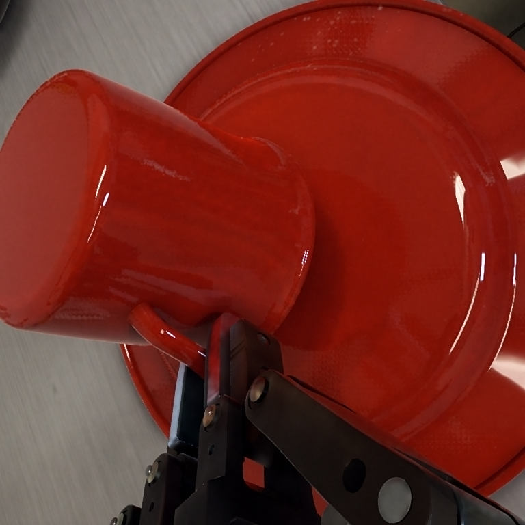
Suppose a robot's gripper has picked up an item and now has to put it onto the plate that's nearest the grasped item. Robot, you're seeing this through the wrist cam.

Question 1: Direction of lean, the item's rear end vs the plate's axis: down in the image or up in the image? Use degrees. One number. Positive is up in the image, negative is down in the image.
6
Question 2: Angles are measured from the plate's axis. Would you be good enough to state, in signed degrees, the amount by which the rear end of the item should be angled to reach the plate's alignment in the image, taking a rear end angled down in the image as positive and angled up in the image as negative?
+6°
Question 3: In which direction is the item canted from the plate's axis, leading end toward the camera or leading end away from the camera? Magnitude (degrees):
14 deg toward
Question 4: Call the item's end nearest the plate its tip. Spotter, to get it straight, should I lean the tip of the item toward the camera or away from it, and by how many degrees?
Away from the camera, 14°
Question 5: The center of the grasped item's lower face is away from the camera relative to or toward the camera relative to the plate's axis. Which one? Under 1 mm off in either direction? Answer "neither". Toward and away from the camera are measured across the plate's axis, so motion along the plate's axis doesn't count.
away
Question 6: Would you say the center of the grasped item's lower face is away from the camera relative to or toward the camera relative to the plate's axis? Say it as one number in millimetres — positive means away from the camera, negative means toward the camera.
6.3
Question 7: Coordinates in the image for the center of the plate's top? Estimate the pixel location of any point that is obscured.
[282, 256]
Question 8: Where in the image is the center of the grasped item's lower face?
[226, 248]
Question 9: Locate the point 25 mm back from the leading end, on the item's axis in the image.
[178, 234]
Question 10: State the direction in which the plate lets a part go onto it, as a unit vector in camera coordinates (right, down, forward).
[0.50, 0.05, 0.86]
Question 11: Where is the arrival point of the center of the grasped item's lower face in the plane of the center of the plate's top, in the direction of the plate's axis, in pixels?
[270, 254]
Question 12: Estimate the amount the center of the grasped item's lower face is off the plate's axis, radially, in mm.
6.3
